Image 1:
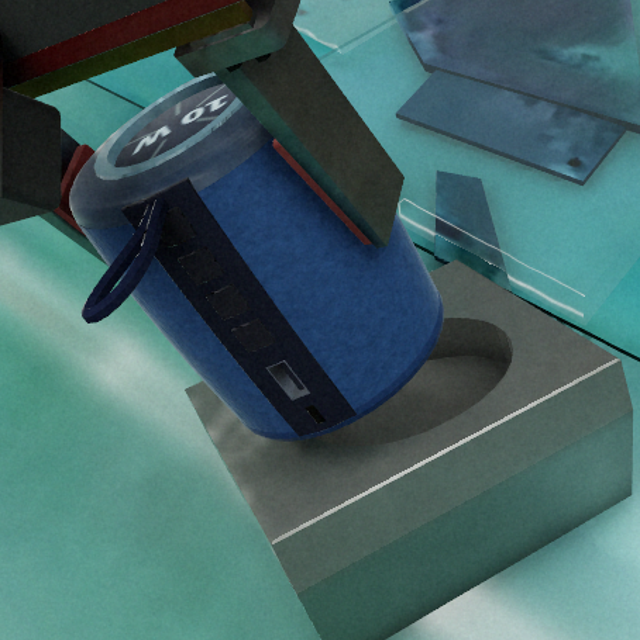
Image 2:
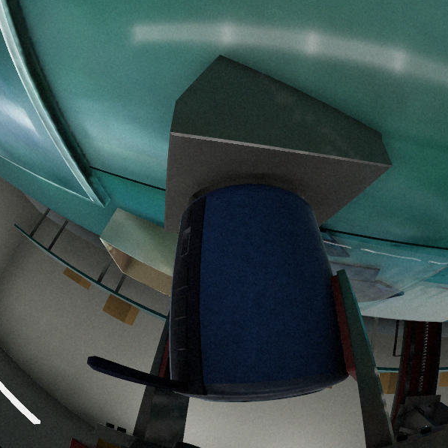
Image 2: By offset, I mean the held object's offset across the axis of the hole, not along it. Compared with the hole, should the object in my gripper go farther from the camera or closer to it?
It should go farther from the camera.

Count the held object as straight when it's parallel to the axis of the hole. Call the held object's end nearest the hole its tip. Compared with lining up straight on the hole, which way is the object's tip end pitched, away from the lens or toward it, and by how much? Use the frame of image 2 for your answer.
Away from the lens, 12°
